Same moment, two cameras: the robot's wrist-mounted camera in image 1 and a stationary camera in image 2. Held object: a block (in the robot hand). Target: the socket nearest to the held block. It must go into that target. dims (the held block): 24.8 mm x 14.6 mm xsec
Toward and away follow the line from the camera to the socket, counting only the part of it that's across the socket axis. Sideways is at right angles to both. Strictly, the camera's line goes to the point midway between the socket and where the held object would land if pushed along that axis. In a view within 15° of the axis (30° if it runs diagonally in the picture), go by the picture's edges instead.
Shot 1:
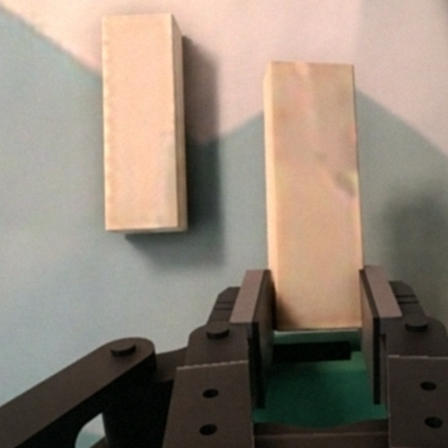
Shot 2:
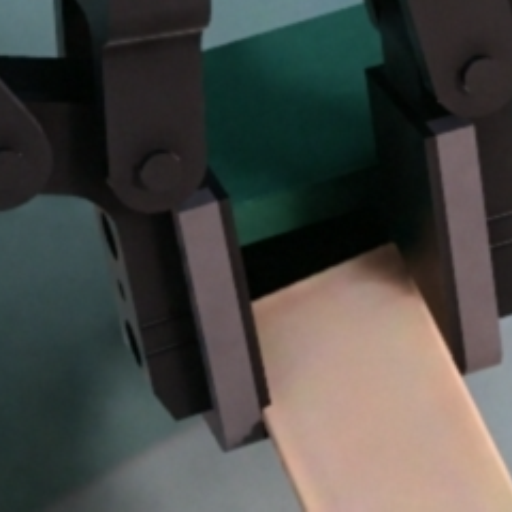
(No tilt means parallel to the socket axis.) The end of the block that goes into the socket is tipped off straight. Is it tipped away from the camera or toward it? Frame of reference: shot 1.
toward
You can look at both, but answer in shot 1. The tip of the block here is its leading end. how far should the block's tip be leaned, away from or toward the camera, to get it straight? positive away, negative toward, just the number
+14°
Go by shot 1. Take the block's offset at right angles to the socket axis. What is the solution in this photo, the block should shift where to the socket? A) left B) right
A
